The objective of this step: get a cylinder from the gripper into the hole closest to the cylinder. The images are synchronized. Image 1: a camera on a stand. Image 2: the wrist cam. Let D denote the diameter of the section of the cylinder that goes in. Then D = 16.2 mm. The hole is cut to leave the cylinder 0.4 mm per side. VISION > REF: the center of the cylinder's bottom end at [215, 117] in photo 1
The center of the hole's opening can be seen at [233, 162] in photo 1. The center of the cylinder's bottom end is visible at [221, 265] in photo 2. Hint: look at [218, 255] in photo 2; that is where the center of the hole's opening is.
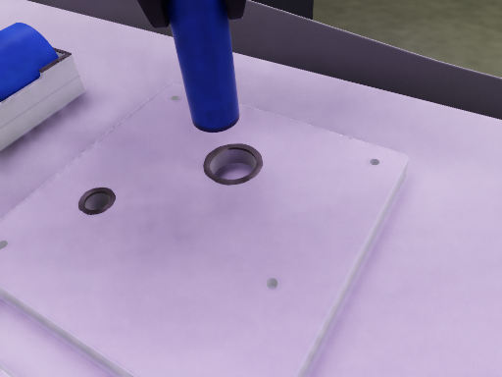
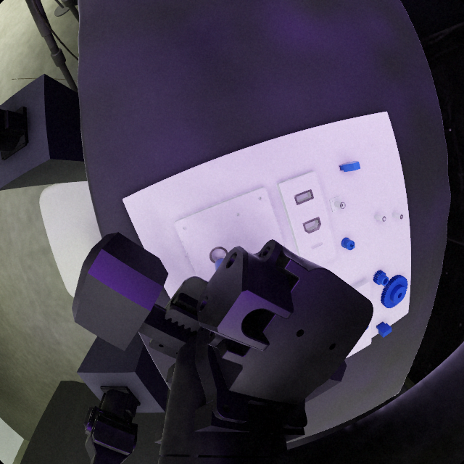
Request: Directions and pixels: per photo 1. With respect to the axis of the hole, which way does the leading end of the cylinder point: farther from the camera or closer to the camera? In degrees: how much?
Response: farther, 3.9 degrees

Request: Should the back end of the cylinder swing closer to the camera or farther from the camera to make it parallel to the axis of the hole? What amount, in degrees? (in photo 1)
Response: farther, 3.9 degrees

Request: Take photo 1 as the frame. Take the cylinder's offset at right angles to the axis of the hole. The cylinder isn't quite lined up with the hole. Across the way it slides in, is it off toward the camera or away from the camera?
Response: away

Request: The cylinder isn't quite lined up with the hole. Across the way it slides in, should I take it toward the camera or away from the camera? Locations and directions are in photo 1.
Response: toward

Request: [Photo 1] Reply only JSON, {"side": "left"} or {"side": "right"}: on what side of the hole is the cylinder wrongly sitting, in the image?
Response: {"side": "left"}
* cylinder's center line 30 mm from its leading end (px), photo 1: [202, 36]
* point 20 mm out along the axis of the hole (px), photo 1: [227, 118]
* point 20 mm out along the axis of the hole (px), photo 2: [219, 262]
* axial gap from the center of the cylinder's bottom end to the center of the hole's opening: 19.7 mm
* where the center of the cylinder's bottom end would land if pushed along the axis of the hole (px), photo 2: [220, 258]
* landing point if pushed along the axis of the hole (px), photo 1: [222, 160]

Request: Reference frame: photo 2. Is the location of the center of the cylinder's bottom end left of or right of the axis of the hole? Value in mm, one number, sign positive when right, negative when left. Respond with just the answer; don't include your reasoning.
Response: 1.8

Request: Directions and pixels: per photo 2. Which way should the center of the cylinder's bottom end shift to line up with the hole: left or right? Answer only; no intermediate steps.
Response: left
